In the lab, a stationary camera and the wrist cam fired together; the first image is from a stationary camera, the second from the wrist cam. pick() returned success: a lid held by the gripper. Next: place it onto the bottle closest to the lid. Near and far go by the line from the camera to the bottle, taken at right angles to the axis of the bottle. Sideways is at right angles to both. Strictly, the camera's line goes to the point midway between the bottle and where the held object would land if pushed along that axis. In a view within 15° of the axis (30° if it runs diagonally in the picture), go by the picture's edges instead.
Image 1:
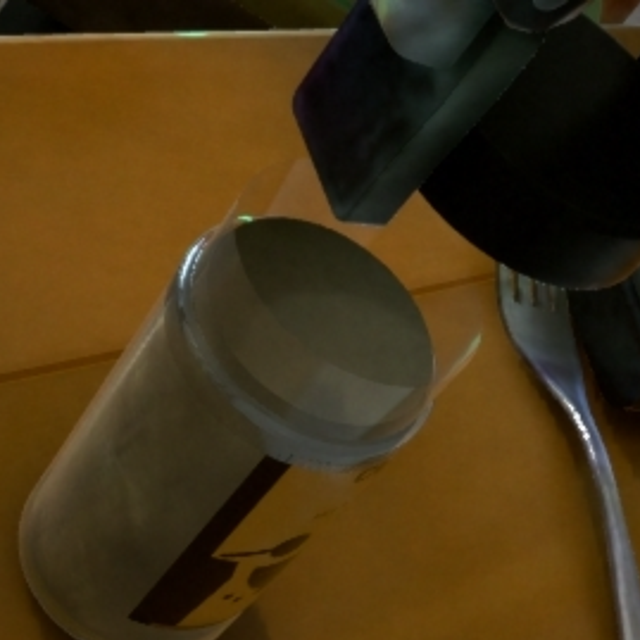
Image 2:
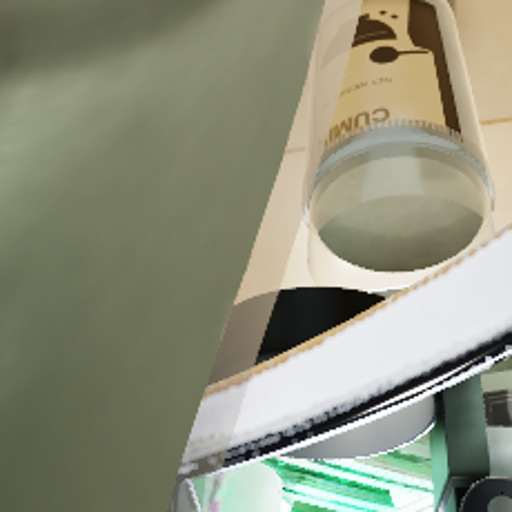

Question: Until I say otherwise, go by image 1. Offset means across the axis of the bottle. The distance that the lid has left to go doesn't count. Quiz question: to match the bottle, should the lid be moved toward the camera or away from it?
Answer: Toward it
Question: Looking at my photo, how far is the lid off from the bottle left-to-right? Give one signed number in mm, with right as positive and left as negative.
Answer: +7 mm
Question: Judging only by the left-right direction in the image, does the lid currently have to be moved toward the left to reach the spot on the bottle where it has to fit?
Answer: Yes
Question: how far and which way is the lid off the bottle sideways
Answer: 7 mm right
